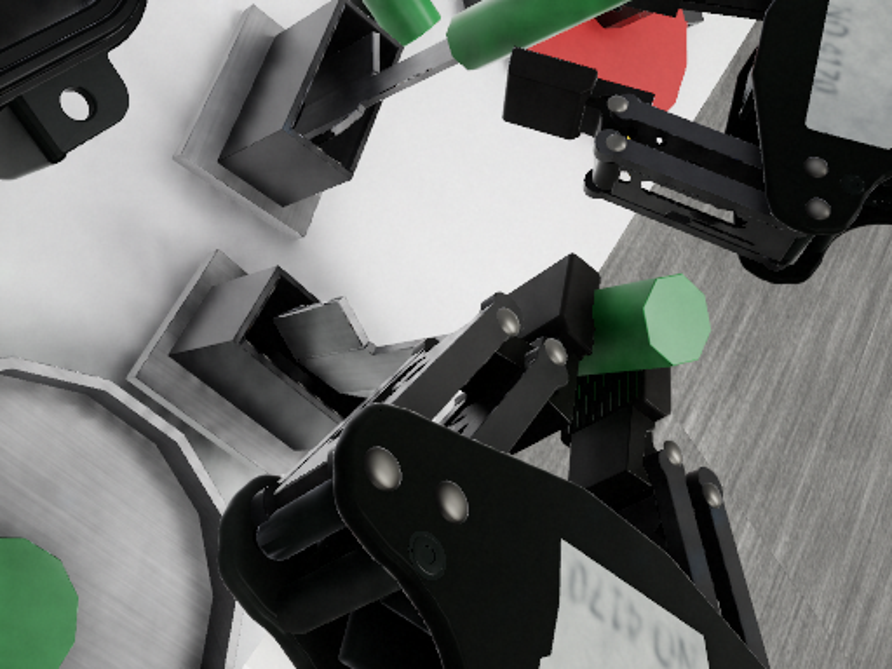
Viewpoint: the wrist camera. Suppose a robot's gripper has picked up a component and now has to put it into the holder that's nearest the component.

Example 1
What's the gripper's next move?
Swing the component's tail end 9° away from the camera, pivoting on its leading end. Then slide it straight in.
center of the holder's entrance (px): [323, 357]
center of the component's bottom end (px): [330, 356]
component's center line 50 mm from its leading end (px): [428, 338]
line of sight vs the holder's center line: 35°
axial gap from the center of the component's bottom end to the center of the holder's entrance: 0.28 cm
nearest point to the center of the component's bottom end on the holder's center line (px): [329, 356]
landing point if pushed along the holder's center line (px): [324, 357]
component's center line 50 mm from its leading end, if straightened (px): [454, 333]
